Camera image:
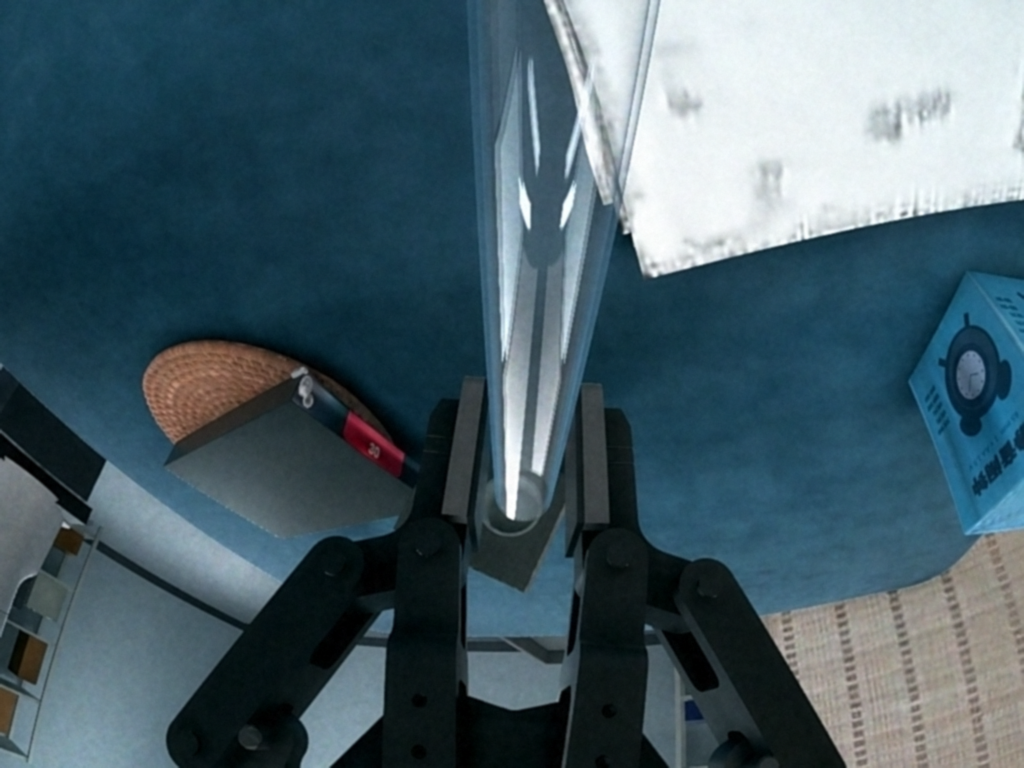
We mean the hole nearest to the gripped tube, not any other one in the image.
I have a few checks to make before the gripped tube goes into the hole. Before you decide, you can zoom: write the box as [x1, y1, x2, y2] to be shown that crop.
[440, 370, 600, 530]
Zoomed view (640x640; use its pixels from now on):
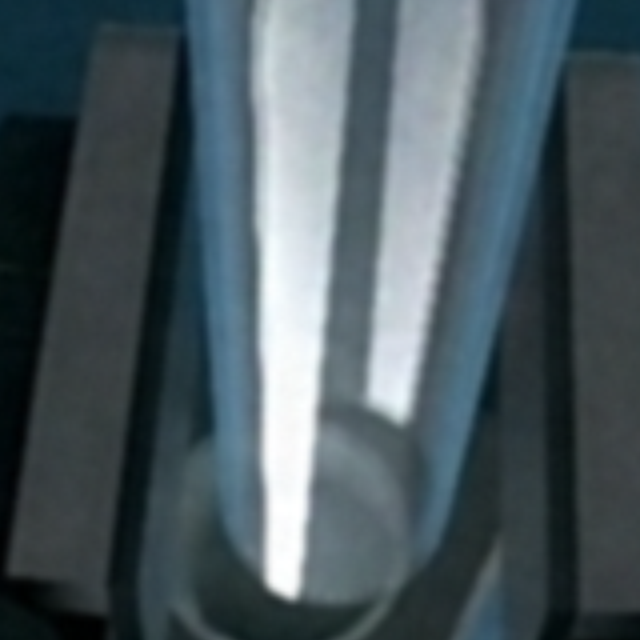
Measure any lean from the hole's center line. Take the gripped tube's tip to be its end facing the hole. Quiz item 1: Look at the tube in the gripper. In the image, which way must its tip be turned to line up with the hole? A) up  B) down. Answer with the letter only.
A
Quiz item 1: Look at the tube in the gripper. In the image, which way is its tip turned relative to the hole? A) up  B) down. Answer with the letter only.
B
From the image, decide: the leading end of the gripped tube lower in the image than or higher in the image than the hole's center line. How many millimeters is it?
2 mm higher
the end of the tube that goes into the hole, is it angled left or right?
left
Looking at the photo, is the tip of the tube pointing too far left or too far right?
It's pointing too far left.
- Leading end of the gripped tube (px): (334, 498)
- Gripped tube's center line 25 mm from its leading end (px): (343, 400)
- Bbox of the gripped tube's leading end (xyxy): [222, 393, 447, 606]
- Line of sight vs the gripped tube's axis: 18°
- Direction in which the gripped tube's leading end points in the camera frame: [-0.01, 0.49, 0.87]
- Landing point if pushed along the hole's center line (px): (338, 514)
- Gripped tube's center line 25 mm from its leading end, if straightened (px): (319, 438)
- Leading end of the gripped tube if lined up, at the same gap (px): (274, 523)
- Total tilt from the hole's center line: 8°
